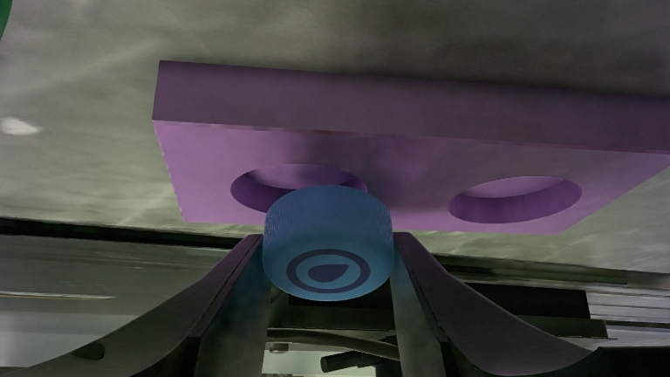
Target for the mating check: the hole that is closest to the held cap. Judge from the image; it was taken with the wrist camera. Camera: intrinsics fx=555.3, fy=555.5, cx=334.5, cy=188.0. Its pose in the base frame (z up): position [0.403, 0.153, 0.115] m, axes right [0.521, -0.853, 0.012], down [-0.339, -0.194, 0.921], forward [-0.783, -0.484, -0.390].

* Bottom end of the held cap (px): x=328, y=225
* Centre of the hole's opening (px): x=299, y=193
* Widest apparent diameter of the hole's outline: 137 px
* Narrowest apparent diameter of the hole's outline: 53 px
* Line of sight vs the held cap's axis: 54°
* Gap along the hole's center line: 7 mm
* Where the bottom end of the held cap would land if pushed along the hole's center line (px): x=328, y=200
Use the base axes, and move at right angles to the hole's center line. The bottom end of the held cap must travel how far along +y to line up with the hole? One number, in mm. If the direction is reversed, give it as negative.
9
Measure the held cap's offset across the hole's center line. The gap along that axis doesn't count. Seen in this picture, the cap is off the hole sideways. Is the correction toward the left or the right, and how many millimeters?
Toward the left, 8 mm
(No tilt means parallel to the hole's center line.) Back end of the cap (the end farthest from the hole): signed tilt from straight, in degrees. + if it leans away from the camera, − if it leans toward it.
-17°
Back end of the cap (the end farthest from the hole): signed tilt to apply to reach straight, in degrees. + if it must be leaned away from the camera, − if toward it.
17°
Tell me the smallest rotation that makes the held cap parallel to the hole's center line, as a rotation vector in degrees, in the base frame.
[9, -15, 0]
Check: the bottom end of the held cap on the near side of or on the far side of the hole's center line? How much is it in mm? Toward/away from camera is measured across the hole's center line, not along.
5 mm to the far side
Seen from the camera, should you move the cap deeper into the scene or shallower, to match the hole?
Shallower
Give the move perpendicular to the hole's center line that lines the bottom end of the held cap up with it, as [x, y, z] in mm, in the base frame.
[0.6, 9.0, 0.0]
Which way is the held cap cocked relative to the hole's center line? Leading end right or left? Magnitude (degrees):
1° right
